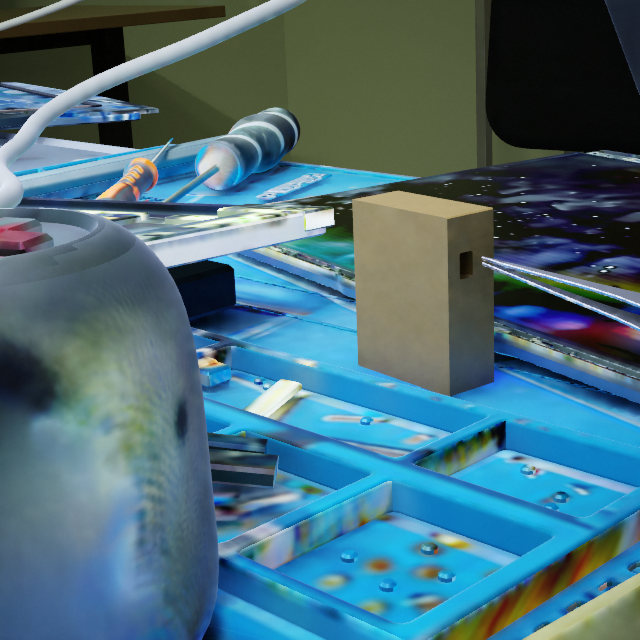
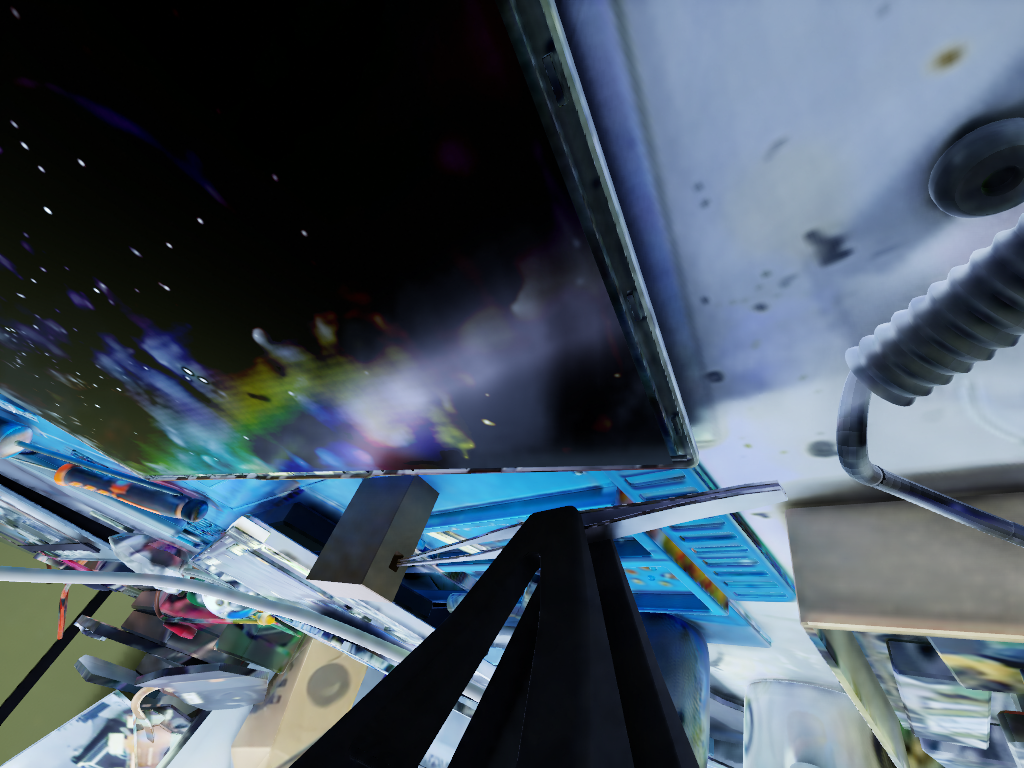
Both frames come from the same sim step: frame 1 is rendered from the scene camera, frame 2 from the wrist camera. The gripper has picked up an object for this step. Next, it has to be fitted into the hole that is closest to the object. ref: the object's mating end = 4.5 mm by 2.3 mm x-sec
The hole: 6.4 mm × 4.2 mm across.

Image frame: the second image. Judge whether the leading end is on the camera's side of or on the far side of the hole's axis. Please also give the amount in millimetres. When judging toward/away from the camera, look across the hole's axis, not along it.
2.2 mm to the camera's side
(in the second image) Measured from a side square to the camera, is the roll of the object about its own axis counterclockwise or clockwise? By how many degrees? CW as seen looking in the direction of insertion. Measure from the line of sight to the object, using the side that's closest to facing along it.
23.7° clockwise
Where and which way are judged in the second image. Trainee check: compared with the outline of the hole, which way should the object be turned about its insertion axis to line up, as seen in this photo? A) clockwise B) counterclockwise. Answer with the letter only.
A
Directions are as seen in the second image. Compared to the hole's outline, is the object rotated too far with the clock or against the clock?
against
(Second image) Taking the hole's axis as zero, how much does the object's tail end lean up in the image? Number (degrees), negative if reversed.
7.8
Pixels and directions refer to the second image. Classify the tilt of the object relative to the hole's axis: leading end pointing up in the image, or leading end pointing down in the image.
down
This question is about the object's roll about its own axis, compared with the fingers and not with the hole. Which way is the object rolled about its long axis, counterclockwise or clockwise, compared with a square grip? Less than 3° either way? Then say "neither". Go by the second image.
counterclockwise
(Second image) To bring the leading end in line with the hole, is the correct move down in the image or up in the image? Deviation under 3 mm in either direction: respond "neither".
neither
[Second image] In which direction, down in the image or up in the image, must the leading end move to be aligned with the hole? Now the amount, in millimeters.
0.5 mm up
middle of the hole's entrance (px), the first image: (466, 265)
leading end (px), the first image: (482, 260)
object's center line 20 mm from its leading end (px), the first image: (551, 282)
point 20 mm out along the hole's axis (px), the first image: (528, 279)
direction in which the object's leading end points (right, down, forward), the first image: [-0.69, -0.28, 0.67]
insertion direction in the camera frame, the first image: [-0.61, -0.20, 0.77]
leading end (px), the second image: (397, 562)
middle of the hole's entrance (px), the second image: (396, 561)
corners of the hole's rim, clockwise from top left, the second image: (396, 550), (404, 555), (396, 572), (388, 567)
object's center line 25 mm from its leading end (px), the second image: (447, 553)
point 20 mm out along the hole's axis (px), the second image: (435, 563)
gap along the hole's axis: 3.6 mm
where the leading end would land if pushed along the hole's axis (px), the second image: (391, 562)
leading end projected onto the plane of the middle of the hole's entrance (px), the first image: (471, 258)
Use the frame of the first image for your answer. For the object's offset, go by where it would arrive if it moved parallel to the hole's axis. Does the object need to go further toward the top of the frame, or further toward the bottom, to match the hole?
Further toward the bottom
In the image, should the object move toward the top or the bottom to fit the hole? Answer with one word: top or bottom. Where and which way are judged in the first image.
bottom
